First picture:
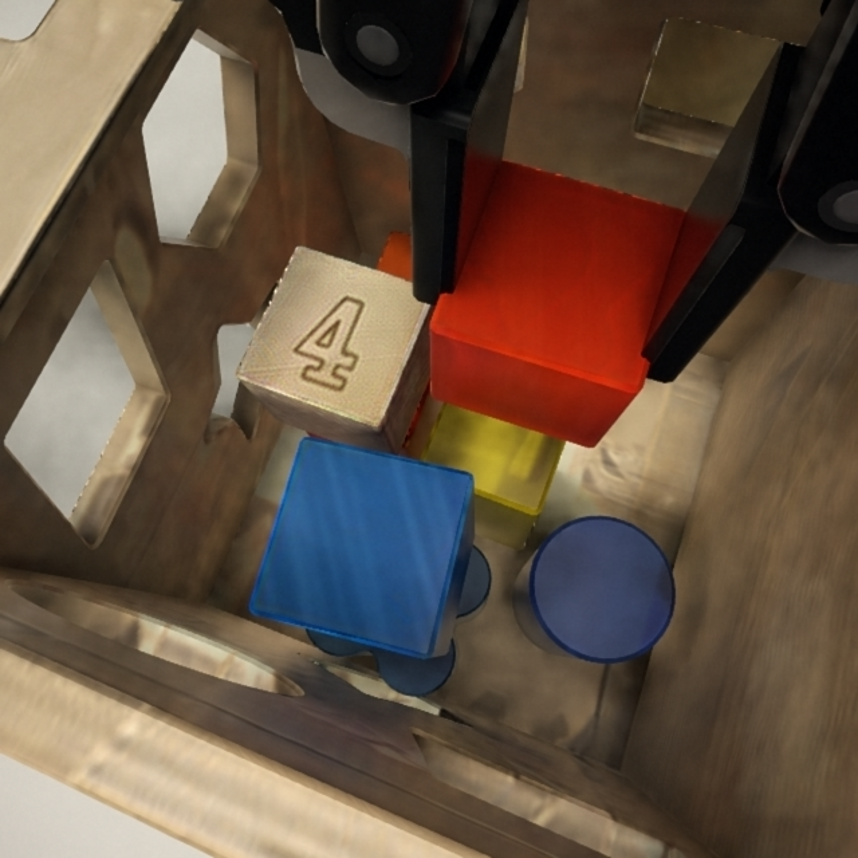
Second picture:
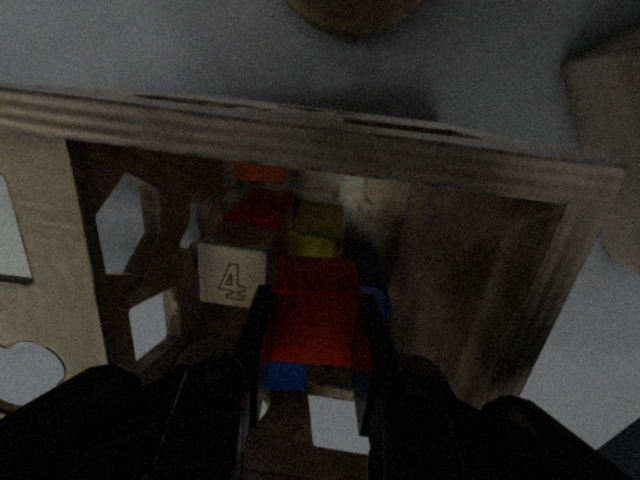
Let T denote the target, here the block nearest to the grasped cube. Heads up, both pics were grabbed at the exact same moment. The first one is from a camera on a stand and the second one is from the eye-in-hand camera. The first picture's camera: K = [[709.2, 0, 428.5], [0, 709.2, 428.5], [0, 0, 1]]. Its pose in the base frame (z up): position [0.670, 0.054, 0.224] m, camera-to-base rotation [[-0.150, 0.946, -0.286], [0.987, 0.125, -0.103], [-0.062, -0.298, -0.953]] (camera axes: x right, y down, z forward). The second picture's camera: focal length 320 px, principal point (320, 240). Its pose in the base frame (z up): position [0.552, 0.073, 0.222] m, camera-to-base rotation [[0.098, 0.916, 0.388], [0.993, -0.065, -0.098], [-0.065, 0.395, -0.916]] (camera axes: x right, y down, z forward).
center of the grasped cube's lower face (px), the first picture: (535, 349)
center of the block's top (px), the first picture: (499, 433)
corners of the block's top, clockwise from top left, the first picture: (461, 355), (582, 397), (539, 517), (413, 470)
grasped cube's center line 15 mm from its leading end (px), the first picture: (548, 309)
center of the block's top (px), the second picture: (312, 260)
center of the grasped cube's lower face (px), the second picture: (315, 288)
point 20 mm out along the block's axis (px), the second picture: (309, 280)
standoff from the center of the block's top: 34.7 mm
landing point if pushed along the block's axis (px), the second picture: (320, 251)
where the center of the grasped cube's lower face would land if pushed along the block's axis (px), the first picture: (522, 414)
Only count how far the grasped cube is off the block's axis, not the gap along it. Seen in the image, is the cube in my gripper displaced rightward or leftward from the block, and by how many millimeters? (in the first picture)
Rightward, 4.3 mm
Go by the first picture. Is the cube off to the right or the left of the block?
It's off to the right.
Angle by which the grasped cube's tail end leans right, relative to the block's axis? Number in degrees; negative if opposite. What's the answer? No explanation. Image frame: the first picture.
+3.2
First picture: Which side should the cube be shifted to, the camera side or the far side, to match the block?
The camera side, 5.1 mm.
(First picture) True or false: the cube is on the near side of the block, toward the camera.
False
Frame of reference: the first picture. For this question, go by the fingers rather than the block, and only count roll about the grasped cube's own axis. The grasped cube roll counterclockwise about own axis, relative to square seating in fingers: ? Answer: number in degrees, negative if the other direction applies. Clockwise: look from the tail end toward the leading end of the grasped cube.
+1.1
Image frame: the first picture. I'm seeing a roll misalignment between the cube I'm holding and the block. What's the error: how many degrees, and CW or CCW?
3.0° CCW
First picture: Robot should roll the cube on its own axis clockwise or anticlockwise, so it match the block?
clockwise
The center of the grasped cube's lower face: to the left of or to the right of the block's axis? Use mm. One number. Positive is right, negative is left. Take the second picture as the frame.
+3.0
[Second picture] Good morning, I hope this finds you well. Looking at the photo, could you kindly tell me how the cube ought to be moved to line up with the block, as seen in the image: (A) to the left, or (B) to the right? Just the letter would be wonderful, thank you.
A
